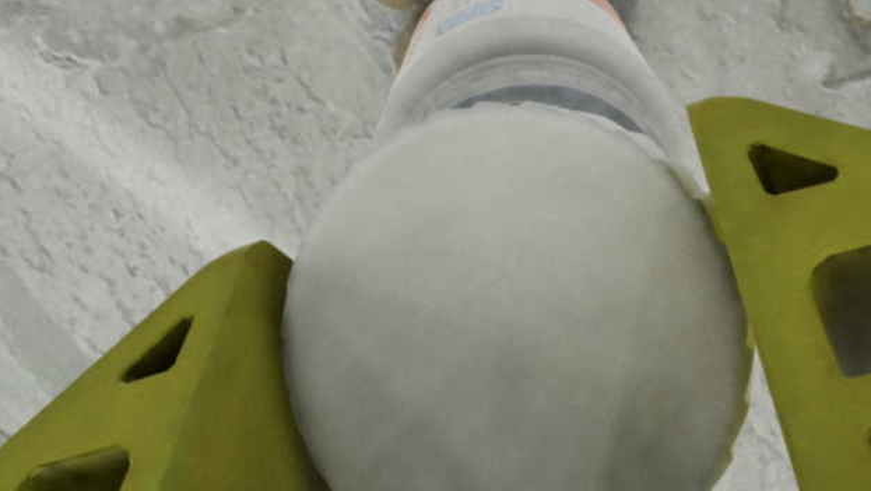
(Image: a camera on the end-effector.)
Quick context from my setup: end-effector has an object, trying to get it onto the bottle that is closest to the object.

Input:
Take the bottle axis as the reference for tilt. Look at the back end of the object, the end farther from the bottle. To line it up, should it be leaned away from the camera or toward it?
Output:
Away
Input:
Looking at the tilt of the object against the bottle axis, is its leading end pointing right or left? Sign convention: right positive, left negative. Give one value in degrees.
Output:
13
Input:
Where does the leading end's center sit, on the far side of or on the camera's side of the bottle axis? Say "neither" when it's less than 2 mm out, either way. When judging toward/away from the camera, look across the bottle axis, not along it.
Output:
neither
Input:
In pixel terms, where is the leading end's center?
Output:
(538, 318)
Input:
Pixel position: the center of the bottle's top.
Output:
(532, 228)
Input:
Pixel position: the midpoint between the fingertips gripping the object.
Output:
(484, 201)
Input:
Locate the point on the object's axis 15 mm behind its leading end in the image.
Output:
(500, 343)
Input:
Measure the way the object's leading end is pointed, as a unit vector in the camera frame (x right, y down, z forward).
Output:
[0.26, 0.08, 0.96]
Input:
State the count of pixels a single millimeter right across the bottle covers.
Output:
8.4
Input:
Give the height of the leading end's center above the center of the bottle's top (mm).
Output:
22.1 mm
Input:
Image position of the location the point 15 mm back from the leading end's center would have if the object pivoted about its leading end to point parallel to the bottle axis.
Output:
(545, 403)
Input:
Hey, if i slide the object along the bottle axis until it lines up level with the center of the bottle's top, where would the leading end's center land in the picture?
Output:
(531, 230)
